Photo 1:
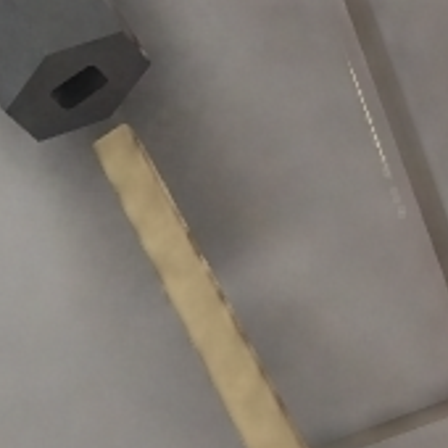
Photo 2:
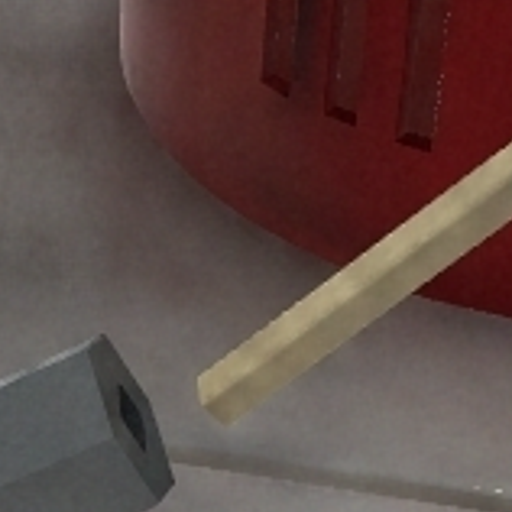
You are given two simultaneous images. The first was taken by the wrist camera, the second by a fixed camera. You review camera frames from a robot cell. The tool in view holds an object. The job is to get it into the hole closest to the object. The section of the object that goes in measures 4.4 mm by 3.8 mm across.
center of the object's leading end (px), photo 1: (116, 143)
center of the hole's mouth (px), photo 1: (79, 87)
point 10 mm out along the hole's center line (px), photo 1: (122, 159)
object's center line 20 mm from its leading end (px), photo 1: (184, 273)
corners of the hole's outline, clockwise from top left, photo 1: (47, 93), (92, 62), (110, 81), (66, 112)
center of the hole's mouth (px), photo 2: (132, 417)
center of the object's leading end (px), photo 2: (213, 402)
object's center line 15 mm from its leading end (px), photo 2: (345, 304)
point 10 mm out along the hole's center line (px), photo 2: (235, 372)
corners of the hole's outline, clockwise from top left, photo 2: (117, 378), (143, 417), (147, 457), (120, 418)
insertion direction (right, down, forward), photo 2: [-0.90, 0.39, 0.17]
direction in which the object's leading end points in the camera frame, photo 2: [-0.76, 0.56, 0.32]
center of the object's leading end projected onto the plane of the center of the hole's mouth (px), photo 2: (142, 433)
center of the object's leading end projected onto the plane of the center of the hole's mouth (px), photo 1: (86, 94)
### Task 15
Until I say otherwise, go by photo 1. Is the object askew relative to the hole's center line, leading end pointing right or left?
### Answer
right
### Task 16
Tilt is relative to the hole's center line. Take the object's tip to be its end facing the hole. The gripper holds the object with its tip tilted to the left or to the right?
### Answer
The tip is tilted to the right.
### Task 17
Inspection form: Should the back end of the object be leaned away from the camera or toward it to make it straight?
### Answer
The back end should be leaned 15° away from the camera.
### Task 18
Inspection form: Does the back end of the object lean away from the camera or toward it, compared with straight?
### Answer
The back end leans 15° toward the camera.
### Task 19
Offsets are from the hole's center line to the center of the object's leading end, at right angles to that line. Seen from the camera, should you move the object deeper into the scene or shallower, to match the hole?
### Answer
Shallower
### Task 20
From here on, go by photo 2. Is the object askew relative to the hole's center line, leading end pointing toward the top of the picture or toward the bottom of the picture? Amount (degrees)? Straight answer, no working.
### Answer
12° down
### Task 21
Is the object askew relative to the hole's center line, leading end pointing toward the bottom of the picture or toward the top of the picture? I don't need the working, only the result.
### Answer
down
